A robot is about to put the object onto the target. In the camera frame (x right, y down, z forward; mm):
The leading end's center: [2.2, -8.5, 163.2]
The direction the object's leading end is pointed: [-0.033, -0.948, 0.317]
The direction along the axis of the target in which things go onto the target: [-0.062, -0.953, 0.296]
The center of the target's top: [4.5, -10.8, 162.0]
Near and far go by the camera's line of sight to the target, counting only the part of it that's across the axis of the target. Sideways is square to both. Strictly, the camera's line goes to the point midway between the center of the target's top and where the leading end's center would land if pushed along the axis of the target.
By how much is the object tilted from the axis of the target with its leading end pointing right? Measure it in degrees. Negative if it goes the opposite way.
2
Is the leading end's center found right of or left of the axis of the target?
Left
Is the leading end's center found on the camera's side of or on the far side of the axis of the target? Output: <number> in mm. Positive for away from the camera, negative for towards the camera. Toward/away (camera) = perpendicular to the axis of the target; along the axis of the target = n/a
2
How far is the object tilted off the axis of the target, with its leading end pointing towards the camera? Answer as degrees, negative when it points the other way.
-1
